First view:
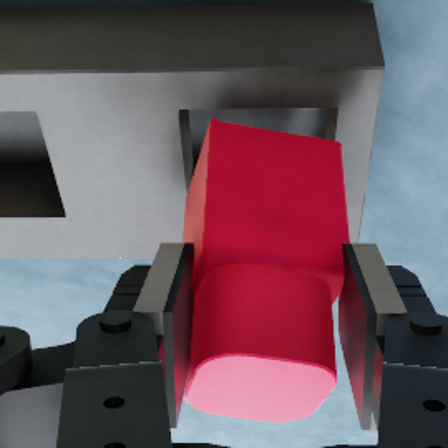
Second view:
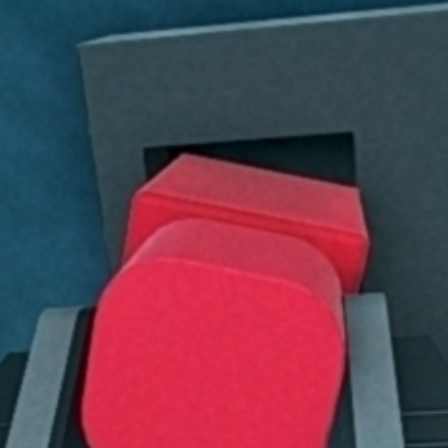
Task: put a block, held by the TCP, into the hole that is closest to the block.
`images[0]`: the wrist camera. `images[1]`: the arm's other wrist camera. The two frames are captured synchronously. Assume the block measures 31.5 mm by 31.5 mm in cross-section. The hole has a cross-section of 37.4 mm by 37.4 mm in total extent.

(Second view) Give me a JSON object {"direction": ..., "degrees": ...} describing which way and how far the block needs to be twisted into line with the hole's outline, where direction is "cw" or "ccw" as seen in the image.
{"direction": "ccw", "degrees": 15}

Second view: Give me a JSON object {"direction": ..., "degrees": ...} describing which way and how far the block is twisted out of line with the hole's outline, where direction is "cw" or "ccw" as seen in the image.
{"direction": "cw", "degrees": 15}

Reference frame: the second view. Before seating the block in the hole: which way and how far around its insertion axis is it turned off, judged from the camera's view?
clockwise 15°

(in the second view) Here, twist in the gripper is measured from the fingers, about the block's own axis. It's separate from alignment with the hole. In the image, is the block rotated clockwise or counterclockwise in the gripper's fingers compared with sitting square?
clockwise

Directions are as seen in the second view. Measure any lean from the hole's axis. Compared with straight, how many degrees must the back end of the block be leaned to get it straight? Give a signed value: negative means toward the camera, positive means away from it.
+4°

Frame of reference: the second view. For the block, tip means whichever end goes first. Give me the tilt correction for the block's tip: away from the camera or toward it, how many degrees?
Toward the camera, 4°

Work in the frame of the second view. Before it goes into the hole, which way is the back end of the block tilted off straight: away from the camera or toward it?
The back end is tilted 4° toward the camera.

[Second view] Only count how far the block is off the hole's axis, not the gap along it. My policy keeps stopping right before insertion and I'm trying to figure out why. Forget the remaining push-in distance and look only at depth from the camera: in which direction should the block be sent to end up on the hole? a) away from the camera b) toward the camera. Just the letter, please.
b
